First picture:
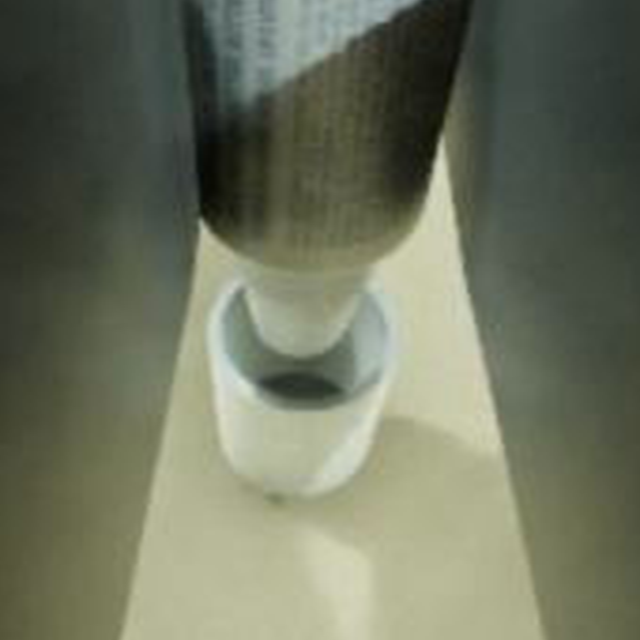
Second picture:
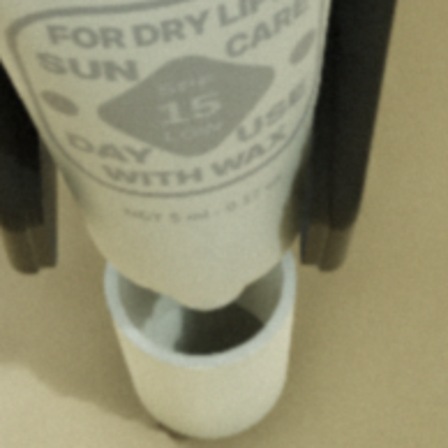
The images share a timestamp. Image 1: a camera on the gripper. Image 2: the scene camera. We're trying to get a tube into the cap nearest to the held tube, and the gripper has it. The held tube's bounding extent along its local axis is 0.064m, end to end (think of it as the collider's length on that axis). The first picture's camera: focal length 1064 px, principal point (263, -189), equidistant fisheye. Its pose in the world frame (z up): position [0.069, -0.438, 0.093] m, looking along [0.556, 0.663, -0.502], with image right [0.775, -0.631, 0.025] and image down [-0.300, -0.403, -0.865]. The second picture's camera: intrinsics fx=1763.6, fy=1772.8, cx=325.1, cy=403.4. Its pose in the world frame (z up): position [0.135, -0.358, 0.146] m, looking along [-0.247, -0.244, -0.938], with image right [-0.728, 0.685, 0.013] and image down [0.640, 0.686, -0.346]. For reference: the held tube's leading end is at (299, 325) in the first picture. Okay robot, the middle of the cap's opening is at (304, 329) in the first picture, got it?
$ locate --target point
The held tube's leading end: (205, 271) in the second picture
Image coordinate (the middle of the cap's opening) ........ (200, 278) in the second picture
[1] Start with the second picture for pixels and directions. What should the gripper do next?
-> Tilt the tube's back end 4° farther from the camera, pivoting on its lower end. Then guide it straight in.
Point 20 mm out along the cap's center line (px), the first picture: (320, 167)
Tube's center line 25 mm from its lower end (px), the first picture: (320, 87)
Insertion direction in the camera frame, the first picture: [-0.02, 0.86, 0.50]
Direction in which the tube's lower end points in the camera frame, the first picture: [-0.03, 0.90, 0.44]
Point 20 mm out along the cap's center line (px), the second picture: (184, 155)
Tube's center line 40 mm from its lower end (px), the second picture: (167, 21)
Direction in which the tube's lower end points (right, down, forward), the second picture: [-0.01, 0.28, 0.96]
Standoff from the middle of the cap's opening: 0.9 mm
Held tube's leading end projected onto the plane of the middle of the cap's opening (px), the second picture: (206, 275)
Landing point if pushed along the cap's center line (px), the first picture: (298, 331)
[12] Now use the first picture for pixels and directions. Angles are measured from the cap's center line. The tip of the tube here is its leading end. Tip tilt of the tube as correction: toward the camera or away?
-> As correction, the tip should be tilted 4° away from the camera.
